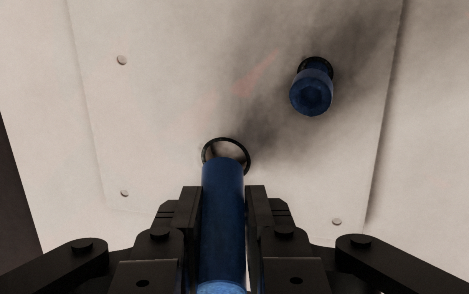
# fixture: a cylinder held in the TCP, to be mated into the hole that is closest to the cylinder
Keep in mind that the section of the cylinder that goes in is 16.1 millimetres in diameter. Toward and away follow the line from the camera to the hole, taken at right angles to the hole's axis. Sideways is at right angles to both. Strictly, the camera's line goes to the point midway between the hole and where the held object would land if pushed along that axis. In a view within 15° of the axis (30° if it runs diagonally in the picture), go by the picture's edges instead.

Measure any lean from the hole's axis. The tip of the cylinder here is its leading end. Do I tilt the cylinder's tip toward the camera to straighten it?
No.
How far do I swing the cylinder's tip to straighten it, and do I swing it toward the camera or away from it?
11°, away from the camera
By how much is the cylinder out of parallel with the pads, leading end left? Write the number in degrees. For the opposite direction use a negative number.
-1
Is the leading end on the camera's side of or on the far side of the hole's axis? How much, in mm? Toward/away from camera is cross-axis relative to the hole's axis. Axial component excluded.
Far side, 1.6 mm
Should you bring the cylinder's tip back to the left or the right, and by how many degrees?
The right, 17°
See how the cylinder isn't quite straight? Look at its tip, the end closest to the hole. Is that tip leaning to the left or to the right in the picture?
Left
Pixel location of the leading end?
[222, 169]
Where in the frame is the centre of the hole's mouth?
[225, 159]
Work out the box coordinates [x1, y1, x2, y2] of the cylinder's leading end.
[201, 155, 243, 182]
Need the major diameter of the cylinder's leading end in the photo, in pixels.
42 px
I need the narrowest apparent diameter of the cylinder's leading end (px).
27 px
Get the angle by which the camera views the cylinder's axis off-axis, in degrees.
50°
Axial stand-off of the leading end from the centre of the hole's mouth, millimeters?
4.7 mm
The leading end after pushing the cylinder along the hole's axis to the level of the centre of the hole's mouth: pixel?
[225, 163]
